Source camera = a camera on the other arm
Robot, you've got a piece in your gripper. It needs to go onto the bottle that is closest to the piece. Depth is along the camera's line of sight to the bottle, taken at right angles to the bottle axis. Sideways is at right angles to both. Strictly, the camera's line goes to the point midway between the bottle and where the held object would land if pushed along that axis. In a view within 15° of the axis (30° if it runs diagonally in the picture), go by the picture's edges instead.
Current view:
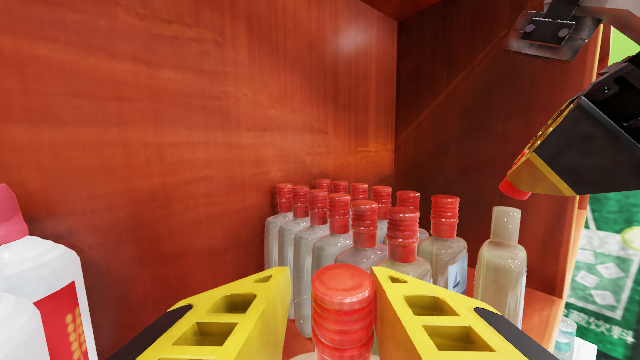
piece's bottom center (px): (511, 192)
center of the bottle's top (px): (506, 209)
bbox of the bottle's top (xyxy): [492, 206, 521, 212]
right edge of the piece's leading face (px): (526, 198)
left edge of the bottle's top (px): (492, 207)
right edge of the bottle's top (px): (521, 210)
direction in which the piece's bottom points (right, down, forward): [-0.14, 0.82, 0.55]
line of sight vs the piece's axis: 69 deg
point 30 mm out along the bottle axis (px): (509, 174)
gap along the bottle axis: 1.28 cm
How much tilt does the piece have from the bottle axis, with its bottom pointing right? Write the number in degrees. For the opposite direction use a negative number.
-24
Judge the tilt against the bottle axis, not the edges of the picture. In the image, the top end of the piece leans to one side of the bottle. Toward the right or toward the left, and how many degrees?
Toward the right, 24°
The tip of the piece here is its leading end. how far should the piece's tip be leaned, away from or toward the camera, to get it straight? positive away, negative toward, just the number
-14°
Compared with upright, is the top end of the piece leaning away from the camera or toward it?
toward
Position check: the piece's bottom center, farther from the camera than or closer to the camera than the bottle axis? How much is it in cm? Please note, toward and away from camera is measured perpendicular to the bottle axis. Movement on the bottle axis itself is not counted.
Hard to tell from this view: probably between 0.40 cm farther and 2.00 cm farther. I'd look again from closer, or from another side.
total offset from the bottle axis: 1.06 cm
